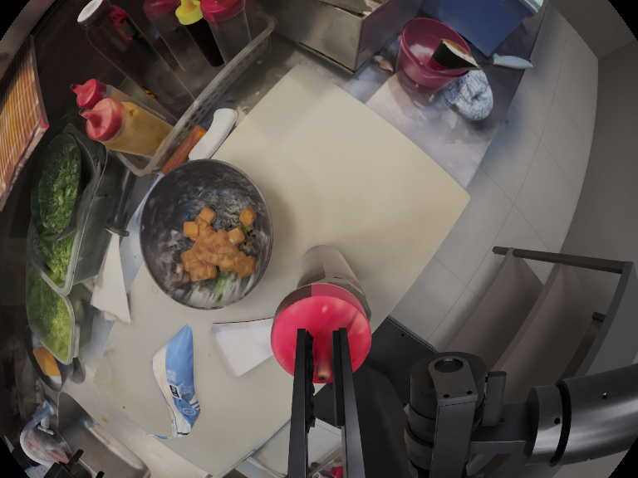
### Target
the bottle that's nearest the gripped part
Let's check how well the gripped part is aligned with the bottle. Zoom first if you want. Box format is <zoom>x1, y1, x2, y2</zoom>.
<zoom>220, 190, 430, 400</zoom>
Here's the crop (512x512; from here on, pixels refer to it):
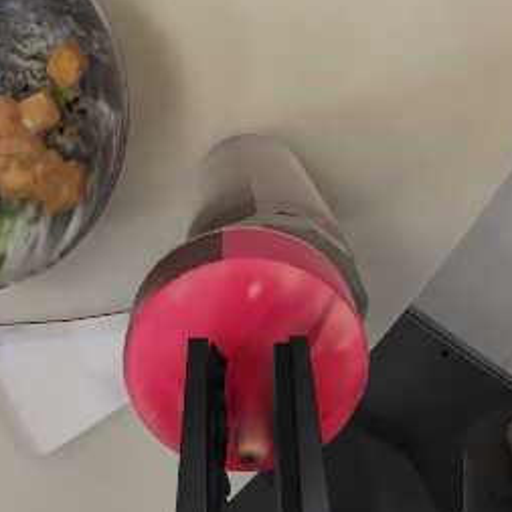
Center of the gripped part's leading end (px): (243, 337)
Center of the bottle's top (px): (276, 314)
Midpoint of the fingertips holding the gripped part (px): (247, 358)
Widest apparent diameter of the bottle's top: 185 px
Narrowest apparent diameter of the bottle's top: 170 px
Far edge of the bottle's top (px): (288, 395)
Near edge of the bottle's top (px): (263, 225)
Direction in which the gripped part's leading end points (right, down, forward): [-0.02, -0.05, 1.00]
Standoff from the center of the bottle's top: 16.8 mm
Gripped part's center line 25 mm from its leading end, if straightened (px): (246, 378)
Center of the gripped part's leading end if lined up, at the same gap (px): (281, 336)
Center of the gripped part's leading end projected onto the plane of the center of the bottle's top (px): (242, 316)
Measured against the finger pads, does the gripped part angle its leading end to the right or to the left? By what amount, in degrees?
0 degrees
